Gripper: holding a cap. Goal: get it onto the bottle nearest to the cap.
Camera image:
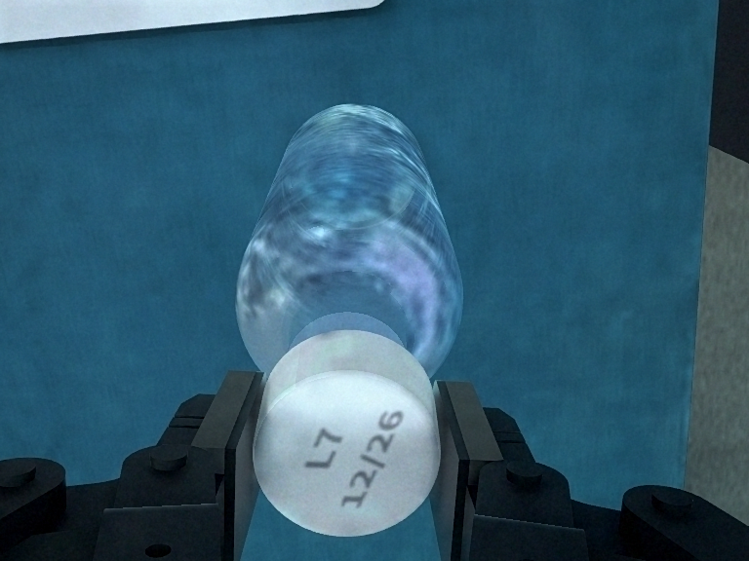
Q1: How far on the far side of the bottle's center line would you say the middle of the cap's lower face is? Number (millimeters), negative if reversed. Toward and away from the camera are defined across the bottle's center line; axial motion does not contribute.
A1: -1.9

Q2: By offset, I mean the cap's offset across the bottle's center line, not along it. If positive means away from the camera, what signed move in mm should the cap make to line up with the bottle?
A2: +1.9 mm

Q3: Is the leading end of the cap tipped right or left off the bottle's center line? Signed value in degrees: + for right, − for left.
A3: 0

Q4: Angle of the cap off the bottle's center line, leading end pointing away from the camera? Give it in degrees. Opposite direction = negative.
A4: 1
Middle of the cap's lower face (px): (348, 409)
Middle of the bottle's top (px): (347, 369)
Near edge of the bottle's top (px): (348, 311)
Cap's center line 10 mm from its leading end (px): (348, 435)
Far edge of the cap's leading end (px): (347, 483)
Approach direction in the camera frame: [-0.02, -0.34, 0.94]
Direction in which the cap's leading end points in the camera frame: [-0.02, -0.32, 0.95]
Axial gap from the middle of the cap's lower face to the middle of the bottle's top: 20.5 mm
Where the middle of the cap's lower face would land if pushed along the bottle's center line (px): (349, 361)
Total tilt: 1°
